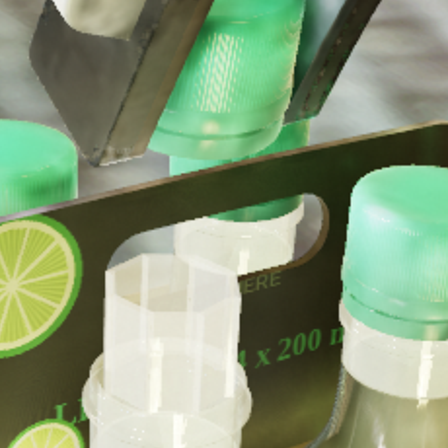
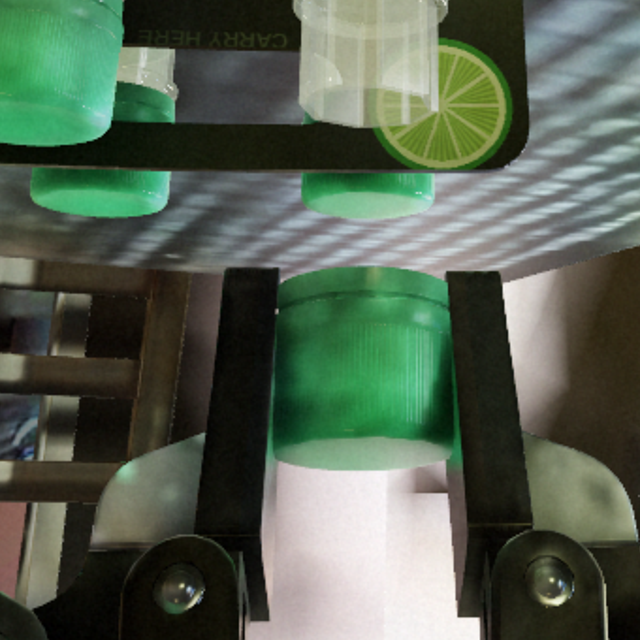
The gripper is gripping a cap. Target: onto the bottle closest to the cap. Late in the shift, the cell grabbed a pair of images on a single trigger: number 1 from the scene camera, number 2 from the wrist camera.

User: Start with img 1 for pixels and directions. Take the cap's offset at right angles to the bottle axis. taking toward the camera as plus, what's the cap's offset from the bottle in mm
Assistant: +1.3 mm
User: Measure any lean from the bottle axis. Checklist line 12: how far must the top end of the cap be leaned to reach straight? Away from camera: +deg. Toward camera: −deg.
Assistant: 7.8°
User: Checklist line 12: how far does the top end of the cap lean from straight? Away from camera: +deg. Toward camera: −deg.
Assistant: -7.8°
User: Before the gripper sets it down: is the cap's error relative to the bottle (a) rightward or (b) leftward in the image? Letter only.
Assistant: a
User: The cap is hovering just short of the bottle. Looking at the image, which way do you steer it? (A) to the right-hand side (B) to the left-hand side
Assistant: B
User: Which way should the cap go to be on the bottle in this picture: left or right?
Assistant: left
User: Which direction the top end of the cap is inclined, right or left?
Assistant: It is inclined to the right.
